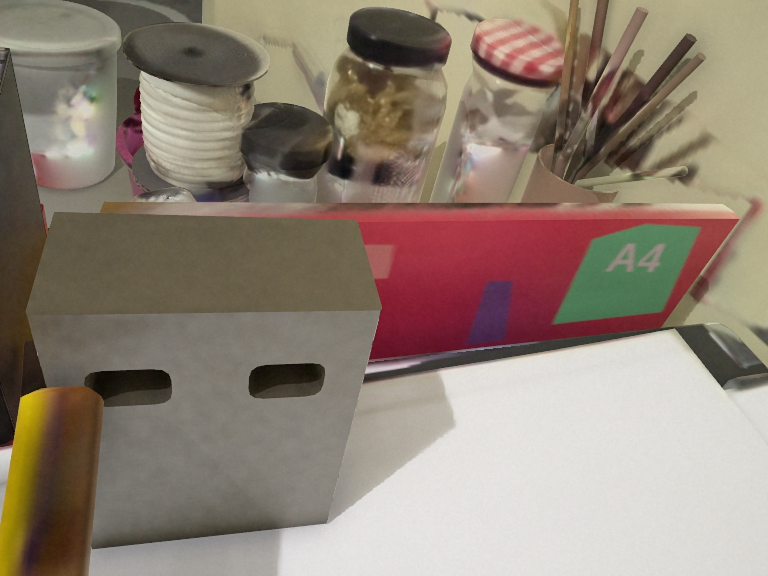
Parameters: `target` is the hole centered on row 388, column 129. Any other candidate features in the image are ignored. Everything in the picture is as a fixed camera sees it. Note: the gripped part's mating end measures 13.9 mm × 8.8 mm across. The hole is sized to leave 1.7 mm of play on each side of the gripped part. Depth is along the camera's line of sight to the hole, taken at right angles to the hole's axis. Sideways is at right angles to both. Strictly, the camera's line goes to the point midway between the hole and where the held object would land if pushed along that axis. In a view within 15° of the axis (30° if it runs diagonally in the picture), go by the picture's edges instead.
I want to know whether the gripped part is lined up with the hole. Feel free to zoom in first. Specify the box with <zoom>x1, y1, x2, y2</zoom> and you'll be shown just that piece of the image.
<zoom>0, 186, 390, 576</zoom>
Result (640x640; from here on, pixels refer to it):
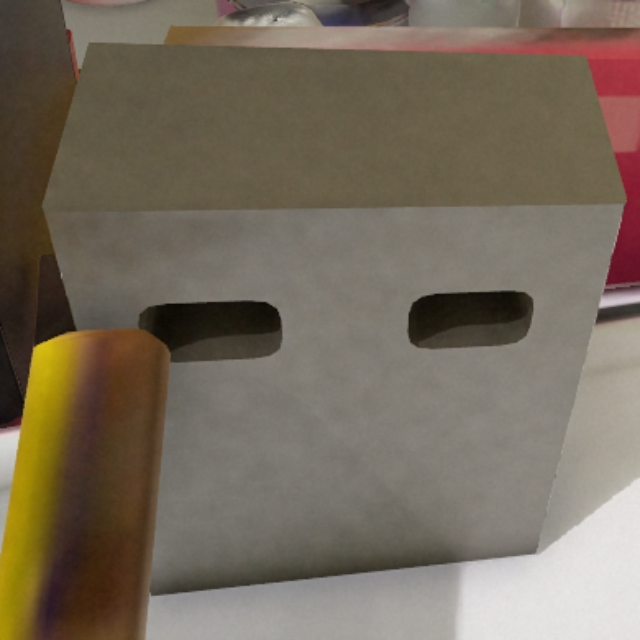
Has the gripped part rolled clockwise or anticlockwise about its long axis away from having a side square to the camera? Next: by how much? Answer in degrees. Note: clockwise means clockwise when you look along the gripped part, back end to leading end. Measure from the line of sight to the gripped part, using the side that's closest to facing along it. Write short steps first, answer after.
Across its leading end, its midline runs from (45, 340) to (165, 334)
Square to the camera, that would run from (43, 335) to (166, 339)
So it's rolled about 15° anticlockwise
Answer: 15° anticlockwise
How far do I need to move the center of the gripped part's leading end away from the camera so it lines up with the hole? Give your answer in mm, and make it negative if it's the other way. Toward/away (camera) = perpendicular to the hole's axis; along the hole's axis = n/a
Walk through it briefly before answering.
Leading end at (106, 337), hole at (212, 332)
Gap along the axis ≈ 6.7 mm
Pushed straight in, it lands at (115, 293)
Its miss has a component of 31.8 px nearer to the camera
Scale that way ≈ 5.07 px/mm
Offset = 31.8 / 5.07 = 6.3 mm
Answer: +6.3
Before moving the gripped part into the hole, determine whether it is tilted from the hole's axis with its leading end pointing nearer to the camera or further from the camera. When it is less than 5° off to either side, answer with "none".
nearer
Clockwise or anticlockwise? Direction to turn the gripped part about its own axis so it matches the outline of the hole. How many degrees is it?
3° clockwise
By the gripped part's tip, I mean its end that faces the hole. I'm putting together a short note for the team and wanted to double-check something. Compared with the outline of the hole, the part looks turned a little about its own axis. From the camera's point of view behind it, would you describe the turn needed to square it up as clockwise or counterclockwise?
Clockwise
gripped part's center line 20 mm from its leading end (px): (84, 512)
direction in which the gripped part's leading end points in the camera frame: [-0.14, -0.86, 0.49]
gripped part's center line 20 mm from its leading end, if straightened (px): (75, 491)
